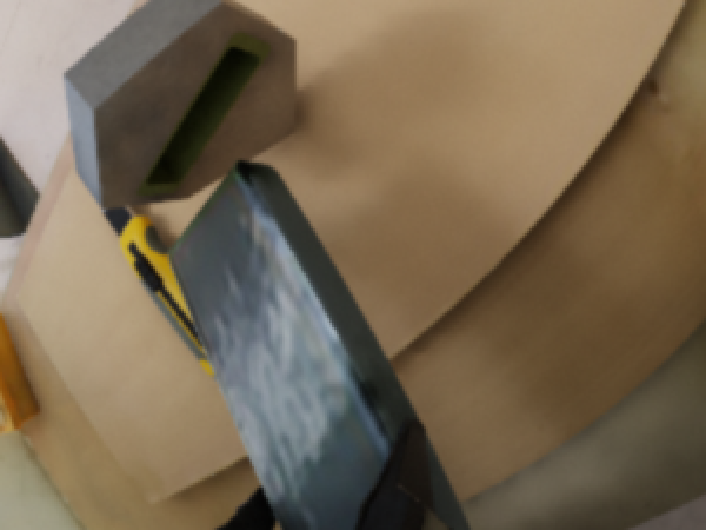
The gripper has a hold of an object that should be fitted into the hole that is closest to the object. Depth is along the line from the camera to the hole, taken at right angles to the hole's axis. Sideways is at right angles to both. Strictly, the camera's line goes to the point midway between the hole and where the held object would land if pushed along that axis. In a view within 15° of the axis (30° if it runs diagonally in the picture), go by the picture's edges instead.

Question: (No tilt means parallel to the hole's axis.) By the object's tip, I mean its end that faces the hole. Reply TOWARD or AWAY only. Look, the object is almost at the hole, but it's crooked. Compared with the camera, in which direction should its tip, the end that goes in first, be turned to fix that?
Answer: TOWARD
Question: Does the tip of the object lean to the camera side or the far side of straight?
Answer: It leans to the far side, by 12°.
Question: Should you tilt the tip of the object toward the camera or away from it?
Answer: toward
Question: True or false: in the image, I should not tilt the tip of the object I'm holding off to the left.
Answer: False
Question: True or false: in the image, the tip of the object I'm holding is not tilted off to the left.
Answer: True
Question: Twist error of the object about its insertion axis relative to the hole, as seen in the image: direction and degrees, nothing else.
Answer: counterclockwise 5°
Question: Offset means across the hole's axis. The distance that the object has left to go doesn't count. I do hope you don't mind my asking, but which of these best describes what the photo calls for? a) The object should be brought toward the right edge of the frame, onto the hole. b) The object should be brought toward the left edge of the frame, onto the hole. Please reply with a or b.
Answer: a
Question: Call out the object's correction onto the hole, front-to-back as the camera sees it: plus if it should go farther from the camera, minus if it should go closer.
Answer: -29.3 mm
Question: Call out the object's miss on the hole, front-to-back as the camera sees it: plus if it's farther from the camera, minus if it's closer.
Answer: +29.3 mm
